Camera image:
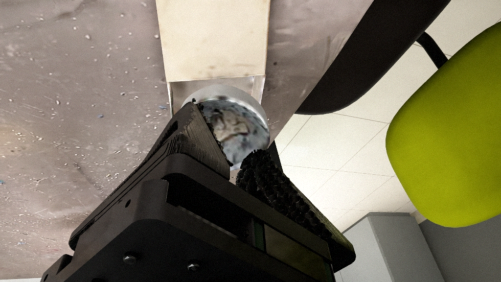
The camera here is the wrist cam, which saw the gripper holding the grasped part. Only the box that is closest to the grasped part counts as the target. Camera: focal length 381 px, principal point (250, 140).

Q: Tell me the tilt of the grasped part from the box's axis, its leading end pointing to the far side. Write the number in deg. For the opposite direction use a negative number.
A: 10.9
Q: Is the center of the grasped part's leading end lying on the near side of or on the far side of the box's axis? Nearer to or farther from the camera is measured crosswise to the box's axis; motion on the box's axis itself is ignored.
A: near side
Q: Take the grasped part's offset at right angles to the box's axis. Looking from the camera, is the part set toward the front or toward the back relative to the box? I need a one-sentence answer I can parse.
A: It is set toward the front.
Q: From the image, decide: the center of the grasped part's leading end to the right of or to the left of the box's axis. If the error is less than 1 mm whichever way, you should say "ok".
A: right
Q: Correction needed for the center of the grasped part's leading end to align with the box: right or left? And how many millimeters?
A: 3.8 mm left
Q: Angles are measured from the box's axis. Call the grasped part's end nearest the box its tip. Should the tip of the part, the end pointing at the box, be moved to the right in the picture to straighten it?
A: No
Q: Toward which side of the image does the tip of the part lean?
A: Right
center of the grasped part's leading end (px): (225, 120)
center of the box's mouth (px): (216, 109)
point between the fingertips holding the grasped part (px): (220, 134)
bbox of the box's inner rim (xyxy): [169, 75, 263, 139]
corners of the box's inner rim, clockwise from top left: (169, 81), (263, 75), (253, 132), (175, 139)
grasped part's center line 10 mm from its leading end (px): (223, 133)
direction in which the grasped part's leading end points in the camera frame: [0.04, -0.71, 0.71]
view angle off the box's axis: 50.2 deg
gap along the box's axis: 15.8 mm
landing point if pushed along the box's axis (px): (221, 99)
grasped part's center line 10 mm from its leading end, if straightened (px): (228, 135)
